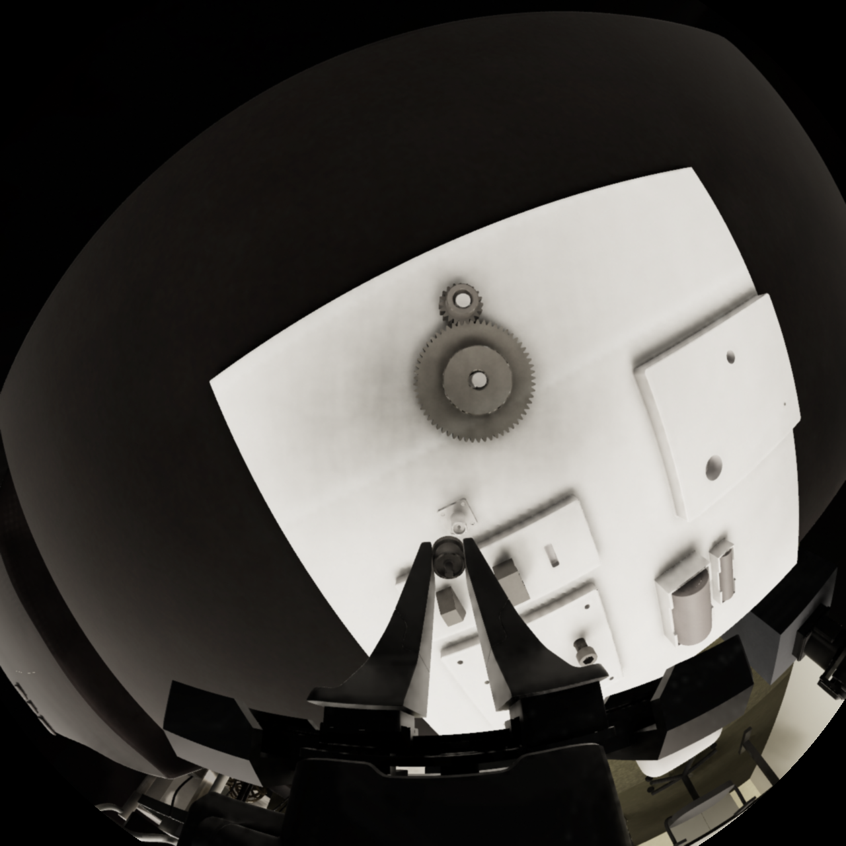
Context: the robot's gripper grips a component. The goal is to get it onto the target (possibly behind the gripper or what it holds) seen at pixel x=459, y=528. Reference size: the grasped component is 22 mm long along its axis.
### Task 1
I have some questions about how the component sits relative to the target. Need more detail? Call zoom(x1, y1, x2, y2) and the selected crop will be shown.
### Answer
zoom(390, 500, 490, 600)
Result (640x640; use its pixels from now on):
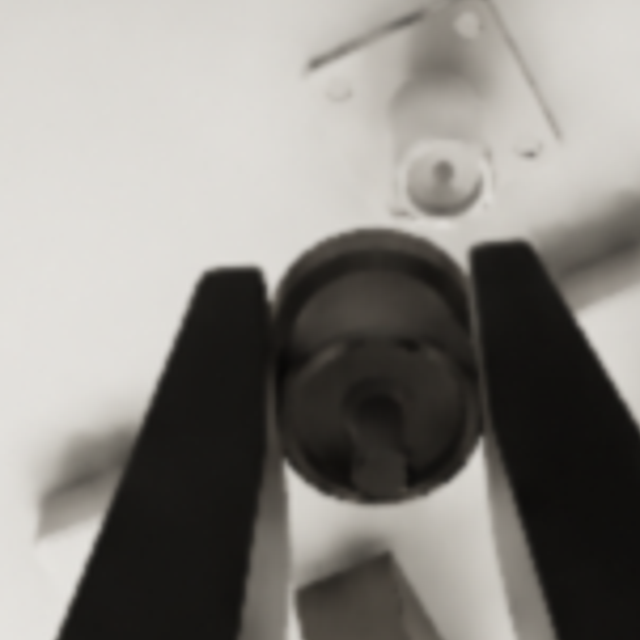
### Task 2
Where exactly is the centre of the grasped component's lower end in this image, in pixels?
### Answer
[373, 318]
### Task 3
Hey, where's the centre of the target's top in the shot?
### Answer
[444, 183]
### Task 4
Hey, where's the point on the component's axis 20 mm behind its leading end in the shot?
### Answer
[381, 459]
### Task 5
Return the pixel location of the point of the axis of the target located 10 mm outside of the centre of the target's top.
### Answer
[451, 233]
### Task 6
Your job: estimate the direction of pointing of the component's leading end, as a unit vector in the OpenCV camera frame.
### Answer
[0.04, -0.10, 0.99]
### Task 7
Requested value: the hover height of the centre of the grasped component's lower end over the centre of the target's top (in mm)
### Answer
25 mm
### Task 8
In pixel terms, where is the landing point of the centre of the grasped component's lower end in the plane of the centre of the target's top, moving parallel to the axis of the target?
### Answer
[365, 185]
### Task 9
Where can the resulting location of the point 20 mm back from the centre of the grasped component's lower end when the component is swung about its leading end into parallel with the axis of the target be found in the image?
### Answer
[382, 457]
